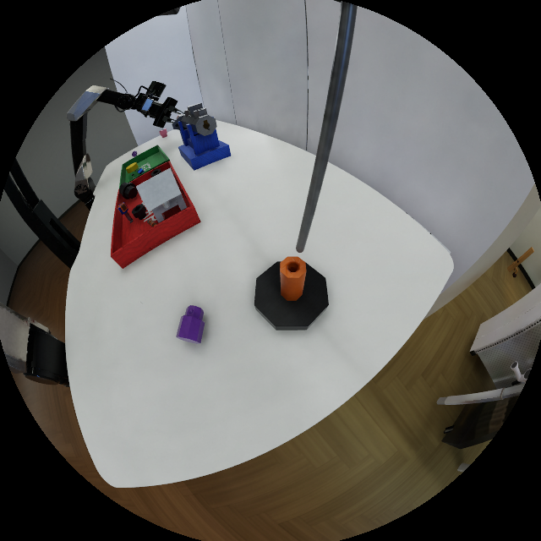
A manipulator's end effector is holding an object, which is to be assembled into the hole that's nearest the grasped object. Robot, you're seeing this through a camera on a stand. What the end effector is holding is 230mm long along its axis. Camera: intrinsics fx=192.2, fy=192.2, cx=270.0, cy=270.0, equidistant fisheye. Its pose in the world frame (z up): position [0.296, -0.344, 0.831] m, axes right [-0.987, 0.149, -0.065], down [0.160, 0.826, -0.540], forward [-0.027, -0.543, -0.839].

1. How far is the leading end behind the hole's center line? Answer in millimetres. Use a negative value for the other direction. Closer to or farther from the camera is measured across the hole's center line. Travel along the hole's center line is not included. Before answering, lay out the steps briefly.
Leading end at [299, 250], hole at [293, 266]
Gap along the axis ≈ 11.8 mm
Pushed straight in, it lands at [298, 260]
Its miss has a component of 7.0 px away from the viewer
Scale that way ≈ 1.05 px/mm
Offset = 7.0 / 1.05 = 6.7 mm
Final answer: 6.7
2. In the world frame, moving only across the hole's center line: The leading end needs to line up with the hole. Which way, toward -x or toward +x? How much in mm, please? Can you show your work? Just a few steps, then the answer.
Move to the right ≈ -3.9 mm, along [-0.96, 0.28, 0.00]
Move away from the viewer ≈ -6.6 mm, along [-0.28, -0.96, 0.00]
x: -3.9 × -0.96 + -6.6 × -0.28 = 5.6 mm
Final answer: +x, 5.6 mm
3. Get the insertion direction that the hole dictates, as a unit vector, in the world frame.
[0.00, 0.00, -1.00]
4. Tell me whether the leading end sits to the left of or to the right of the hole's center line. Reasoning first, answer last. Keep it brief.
Leading end at [299, 250], hole at [293, 266]
Gap along the axis ≈ 11.8 mm
Pushed straight in, it lands at [298, 260]
Its miss has a component of 4.9 px to the right
Scale that way ≈ 1.28 px/mm
Offset = 4.9 / 1.28 = 3.8 mm
Final answer: Right
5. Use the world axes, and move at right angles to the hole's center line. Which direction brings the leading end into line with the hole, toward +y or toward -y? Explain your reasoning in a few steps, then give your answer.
Move to the right ≈ -3.9 mm, along [-0.96, 0.28, 0.00]
Move away from the viewer ≈ -6.6 mm, along [-0.28, -0.96, 0.00]
y: -3.9 × 0.28 + -6.6 × -0.96 = 5.2 mm
Final answer: +y
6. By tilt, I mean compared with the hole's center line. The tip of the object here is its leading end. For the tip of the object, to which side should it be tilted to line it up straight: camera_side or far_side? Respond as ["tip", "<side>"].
["tip", "far_side"]
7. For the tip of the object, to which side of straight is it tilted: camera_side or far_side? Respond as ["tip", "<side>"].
["tip", "camera_side"]
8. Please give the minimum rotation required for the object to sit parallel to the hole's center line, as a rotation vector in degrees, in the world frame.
[-1, 7, 0]
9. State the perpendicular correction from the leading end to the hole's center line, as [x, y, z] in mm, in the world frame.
[5.6, 5.3, 0.0]
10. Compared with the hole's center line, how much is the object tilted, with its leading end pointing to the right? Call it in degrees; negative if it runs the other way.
-7
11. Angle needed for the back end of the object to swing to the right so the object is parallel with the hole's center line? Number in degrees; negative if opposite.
-7
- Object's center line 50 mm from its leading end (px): [314, 193]
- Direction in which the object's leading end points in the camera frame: [-0.06, 0.56, 0.82]
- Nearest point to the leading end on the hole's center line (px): [293, 257]
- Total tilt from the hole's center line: 7°
